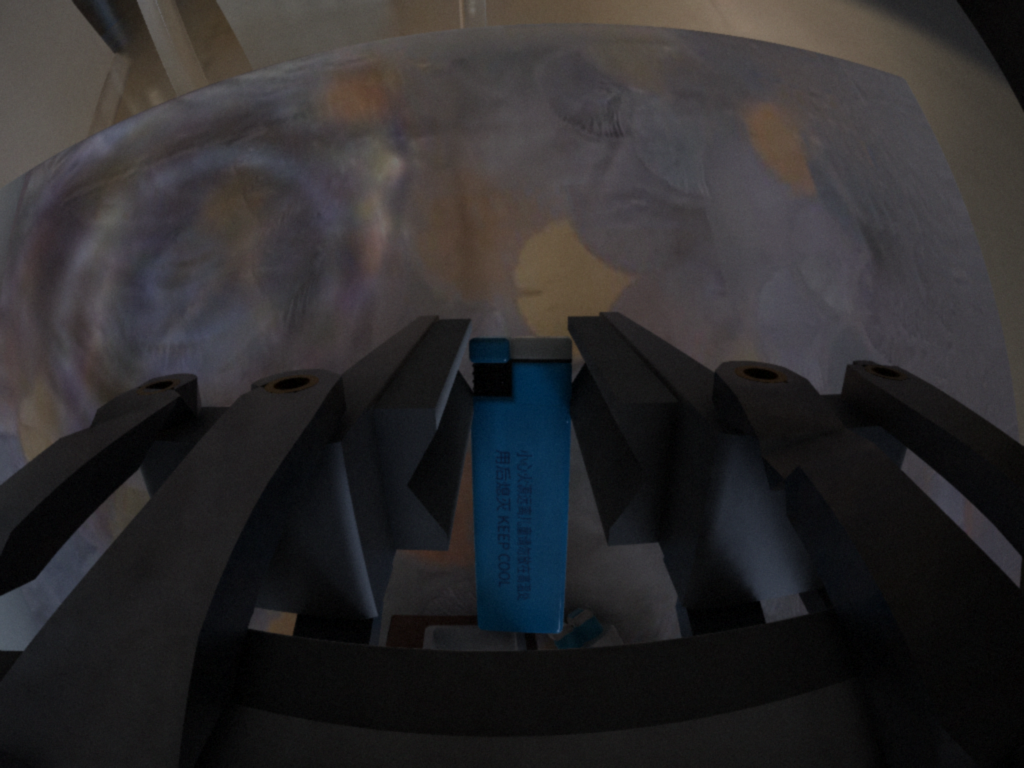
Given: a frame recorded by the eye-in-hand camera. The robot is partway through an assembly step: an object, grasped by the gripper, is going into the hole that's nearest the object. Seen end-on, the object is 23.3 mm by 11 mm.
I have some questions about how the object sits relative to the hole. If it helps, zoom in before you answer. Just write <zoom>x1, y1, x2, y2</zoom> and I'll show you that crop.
<zoom>250, 260, 730, 740</zoom>
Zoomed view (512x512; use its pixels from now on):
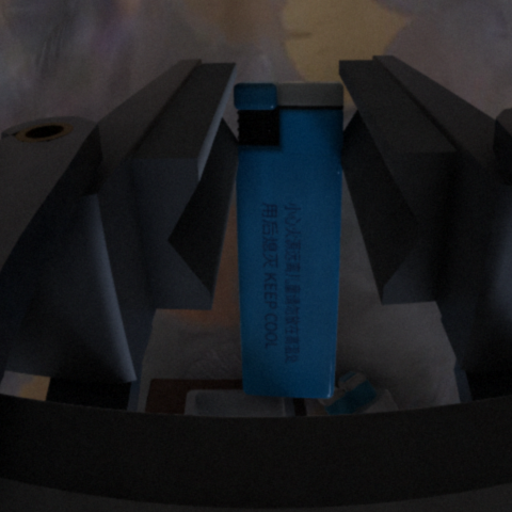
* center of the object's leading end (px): (289, 387)
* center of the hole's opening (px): (239, 406)
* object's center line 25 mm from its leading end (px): (289, 306)
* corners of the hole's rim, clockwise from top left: (195, 392), (282, 391), (286, 420), (193, 422)
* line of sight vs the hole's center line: 46°
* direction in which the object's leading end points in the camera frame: [0.00, 0.99, 0.15]
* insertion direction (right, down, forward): [0.00, 0.97, 0.23]
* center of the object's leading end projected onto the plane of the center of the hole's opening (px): (288, 409)
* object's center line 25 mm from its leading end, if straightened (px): (290, 310)

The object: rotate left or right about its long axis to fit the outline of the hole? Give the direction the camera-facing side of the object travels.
right

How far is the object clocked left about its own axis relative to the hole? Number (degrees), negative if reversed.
9

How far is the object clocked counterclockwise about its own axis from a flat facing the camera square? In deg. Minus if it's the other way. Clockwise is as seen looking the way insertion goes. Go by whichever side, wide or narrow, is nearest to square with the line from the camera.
-4

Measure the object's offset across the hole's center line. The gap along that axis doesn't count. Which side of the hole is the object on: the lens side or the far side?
the lens side

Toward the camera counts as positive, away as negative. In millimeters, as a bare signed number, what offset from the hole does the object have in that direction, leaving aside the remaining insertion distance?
1

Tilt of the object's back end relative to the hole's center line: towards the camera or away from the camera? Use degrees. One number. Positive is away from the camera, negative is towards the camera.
4

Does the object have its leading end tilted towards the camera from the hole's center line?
yes

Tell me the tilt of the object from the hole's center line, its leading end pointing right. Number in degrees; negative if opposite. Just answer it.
0

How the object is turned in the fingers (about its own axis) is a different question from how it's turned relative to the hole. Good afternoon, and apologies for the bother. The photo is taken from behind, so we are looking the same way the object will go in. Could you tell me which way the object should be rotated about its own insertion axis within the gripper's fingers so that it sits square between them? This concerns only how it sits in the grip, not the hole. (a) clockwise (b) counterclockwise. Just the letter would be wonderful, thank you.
b

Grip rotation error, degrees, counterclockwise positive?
-5°
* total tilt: 4°
